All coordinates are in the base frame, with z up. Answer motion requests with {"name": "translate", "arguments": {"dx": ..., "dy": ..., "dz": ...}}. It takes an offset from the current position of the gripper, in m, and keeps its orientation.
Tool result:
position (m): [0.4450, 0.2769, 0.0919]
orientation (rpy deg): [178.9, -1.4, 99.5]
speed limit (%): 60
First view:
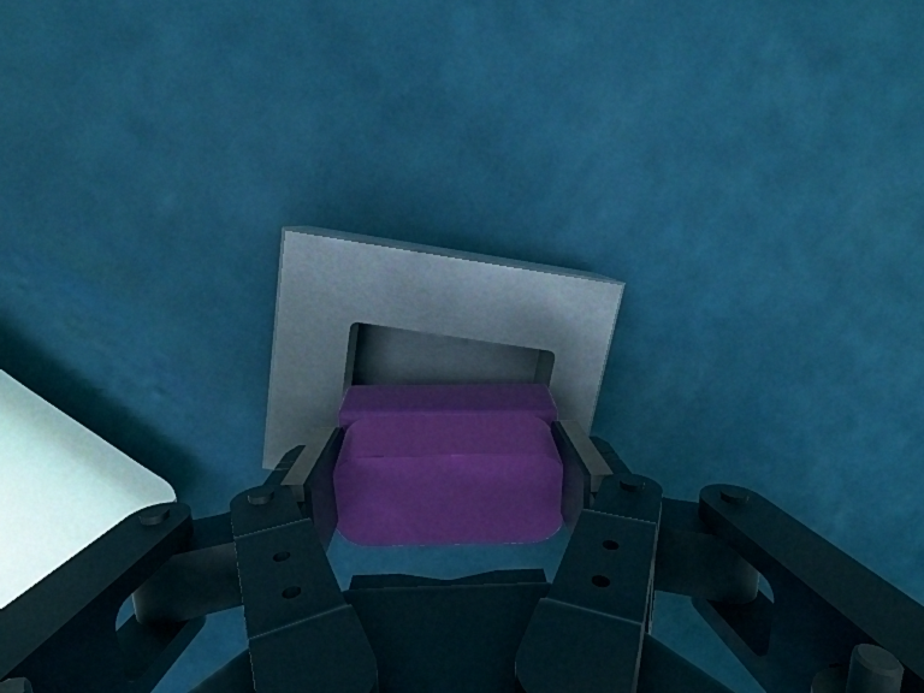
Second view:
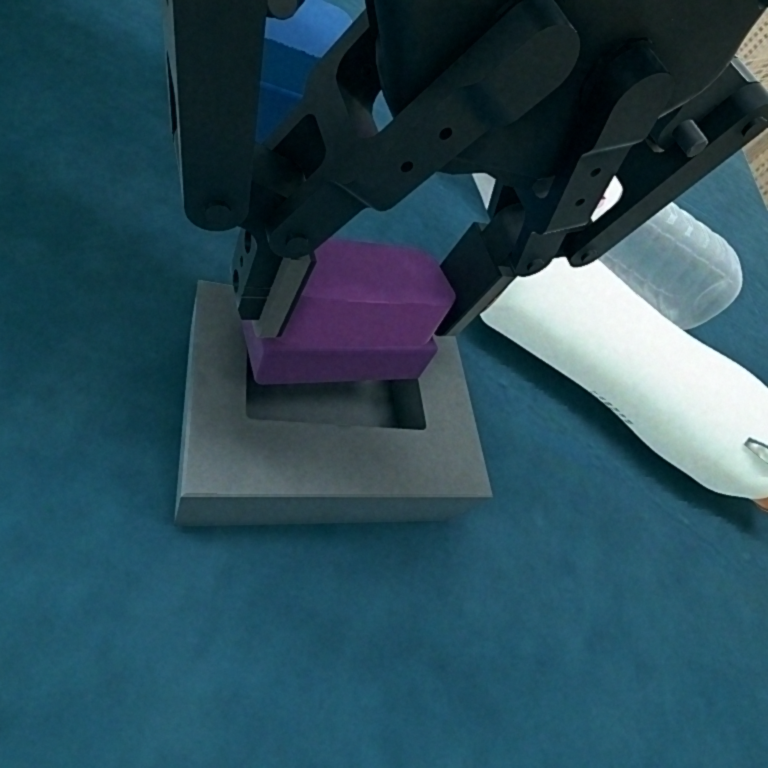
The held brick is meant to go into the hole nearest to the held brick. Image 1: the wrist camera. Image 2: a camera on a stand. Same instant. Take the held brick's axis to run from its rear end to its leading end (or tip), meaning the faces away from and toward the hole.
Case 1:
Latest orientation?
[178.9, -1.4, 99.5]

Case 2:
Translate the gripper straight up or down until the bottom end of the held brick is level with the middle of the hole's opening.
{"name": "translate", "arguments": {"dx": 0.0000, "dy": 0.0000, "dz": -0.0034}}
